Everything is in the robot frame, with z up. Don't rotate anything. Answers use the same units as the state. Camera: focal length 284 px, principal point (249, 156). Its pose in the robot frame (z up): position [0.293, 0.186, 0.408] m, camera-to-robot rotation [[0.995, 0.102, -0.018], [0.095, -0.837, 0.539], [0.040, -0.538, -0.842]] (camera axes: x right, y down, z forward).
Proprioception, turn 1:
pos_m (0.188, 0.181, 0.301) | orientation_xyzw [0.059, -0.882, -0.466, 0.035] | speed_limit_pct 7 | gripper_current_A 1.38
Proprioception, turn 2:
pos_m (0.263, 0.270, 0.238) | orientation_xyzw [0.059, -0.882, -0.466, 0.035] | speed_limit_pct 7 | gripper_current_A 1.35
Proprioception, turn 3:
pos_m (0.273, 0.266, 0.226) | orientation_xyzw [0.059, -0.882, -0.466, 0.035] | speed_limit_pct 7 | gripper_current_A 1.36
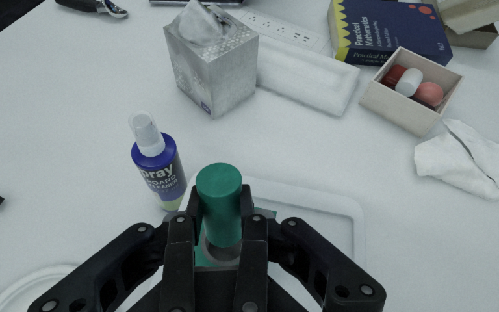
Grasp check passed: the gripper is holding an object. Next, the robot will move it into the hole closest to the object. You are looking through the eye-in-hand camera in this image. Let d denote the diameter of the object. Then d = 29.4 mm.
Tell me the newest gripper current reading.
1.36 A

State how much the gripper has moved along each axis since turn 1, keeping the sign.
(0.085, 0.085, -0.075)
